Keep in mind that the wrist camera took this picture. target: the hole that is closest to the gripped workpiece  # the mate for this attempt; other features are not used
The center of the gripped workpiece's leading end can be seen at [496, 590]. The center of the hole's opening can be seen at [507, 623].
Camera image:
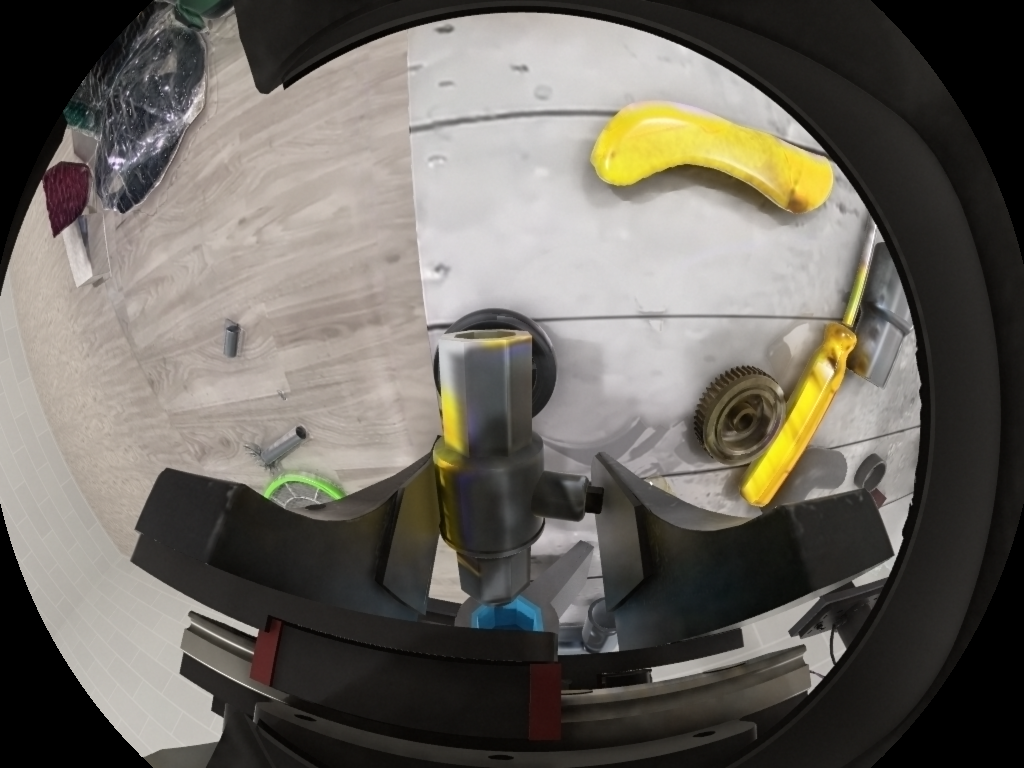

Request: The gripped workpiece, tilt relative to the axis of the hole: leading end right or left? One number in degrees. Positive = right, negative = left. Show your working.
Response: Leading end at [496, 590]
50 mm back along its center line: [491, 500]
If it were straight, that would be at [493, 512]
The difference has a component of 2.2 px left
At about 2.66 px/mm, that's 2.2 / 2.66 = 0.8 mm
Its back end leans asin(0.8 / 50) = 1° that way, so its leading end points right
So: 1
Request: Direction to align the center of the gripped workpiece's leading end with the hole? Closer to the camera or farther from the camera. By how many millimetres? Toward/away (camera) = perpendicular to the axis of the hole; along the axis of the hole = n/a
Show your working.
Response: Leading end at [496, 590], hole at [507, 623]
Gap along the axis ≈ 36.3 mm
Pushed straight in, it lands at [497, 627]
Its miss has a component of 3.6 px closer to the camera
Scale that way ≈ 1.54 px/mm
Offset = 3.6 / 1.54 = 2.3 mm
So: 2.3 mm farther
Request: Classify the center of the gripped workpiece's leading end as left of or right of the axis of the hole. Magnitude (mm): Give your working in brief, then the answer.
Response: Leading end at [496, 590], hole at [507, 623]
Gap along the axis ≈ 36.3 mm
Pushed straight in, it lands at [497, 627]
Its miss has a component of 9.5 px left
Scale that way ≈ 1.91 px/mm
Offset = 9.5 / 1.91 = 5.0 mm
So: 5.0 mm left
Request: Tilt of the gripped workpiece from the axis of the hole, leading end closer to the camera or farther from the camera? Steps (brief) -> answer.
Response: Leading end at [496, 590]
50 mm back along its center line: [491, 500]
If it were straight, that would be at [493, 512]
The difference has a component of 13.0 px farther from the camera
At about 1.73 px/mm, that's 13.0 / 1.73 = 7.5 mm
Its back end leans asin(7.5 / 50) = 9° that way, so its leading end points closer to the camera
So: Closer
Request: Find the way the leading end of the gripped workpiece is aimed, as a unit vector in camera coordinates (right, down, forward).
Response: [0.01, 0.97, 0.23]
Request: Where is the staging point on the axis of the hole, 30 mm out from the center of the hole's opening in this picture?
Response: [506, 593]
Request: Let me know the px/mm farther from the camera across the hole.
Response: 1.5
